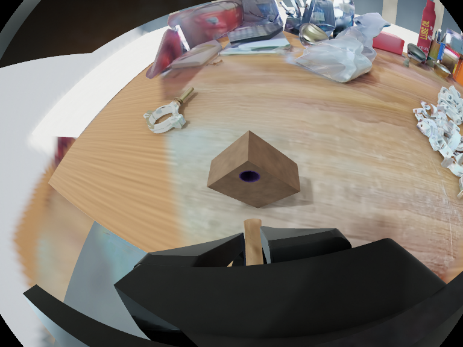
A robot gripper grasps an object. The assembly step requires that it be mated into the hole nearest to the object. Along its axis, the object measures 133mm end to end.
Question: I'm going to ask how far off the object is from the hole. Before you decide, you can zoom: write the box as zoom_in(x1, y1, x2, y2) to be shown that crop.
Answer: zoom_in(160, 120, 310, 270)
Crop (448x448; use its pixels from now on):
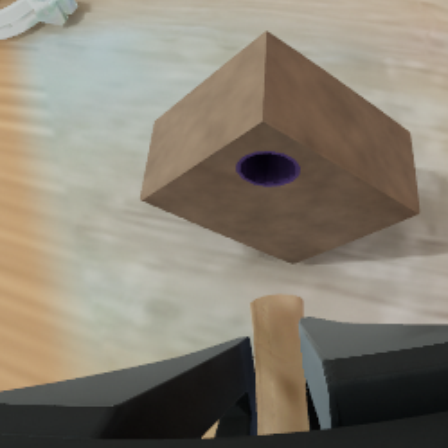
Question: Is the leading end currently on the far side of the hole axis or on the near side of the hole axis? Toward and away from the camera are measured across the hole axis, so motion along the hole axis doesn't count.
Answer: Near side
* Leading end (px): [276, 303]
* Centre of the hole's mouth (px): [268, 169]
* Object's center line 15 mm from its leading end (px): [281, 370]
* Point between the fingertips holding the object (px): [278, 355]
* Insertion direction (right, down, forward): [0.09, -0.83, 0.55]
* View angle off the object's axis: 71°
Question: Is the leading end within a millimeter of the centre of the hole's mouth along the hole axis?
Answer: No
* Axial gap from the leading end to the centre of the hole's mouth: 37 mm
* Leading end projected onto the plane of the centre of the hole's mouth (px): [282, 160]
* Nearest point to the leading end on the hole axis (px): [260, 309]
